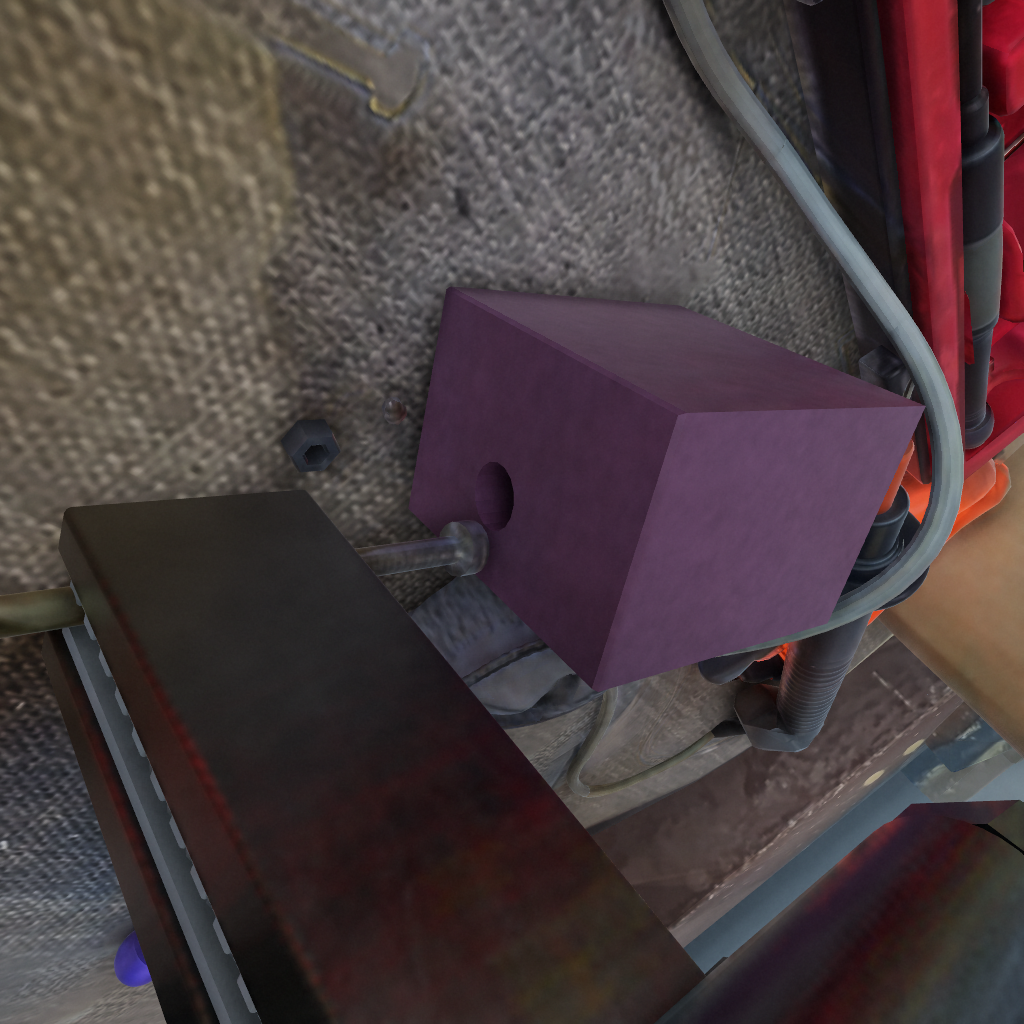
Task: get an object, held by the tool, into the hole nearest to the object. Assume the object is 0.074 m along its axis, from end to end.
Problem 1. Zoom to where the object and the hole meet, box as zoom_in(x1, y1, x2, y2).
zoom_in(310, 450, 560, 700)
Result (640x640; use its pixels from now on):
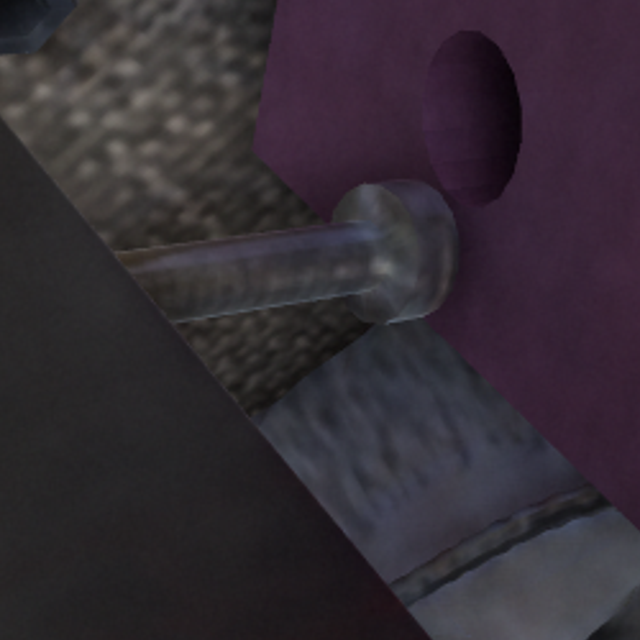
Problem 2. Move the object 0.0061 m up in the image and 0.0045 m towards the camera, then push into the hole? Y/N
No. Tilt the object's back end 8° away from the camera, pivoting on its leading end. Then make that move, and push it straight in.
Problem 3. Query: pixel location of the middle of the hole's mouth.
[471, 119]
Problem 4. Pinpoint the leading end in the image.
[426, 246]
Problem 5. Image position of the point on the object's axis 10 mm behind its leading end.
[270, 269]
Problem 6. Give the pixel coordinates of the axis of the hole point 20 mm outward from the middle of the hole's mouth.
[98, 156]
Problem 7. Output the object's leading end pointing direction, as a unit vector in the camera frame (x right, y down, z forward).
[0.71, -0.08, 0.70]
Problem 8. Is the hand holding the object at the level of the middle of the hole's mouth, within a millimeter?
Yes
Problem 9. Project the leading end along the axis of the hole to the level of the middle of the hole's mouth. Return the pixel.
[435, 245]
